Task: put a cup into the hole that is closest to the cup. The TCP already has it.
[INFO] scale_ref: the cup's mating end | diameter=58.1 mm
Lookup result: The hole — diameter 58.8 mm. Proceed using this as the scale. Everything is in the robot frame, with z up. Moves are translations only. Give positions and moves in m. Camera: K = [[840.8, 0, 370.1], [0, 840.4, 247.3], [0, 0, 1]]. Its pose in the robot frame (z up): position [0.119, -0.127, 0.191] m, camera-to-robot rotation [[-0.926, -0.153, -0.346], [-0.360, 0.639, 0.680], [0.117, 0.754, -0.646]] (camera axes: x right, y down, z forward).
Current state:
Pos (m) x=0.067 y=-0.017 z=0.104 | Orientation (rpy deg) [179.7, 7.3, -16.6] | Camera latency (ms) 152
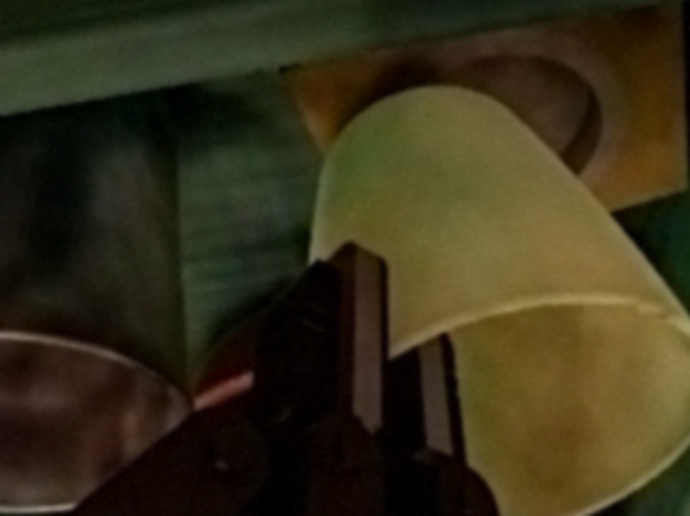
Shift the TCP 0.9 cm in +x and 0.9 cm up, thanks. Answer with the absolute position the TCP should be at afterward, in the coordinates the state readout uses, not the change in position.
x=0.076 y=-0.017 z=0.113
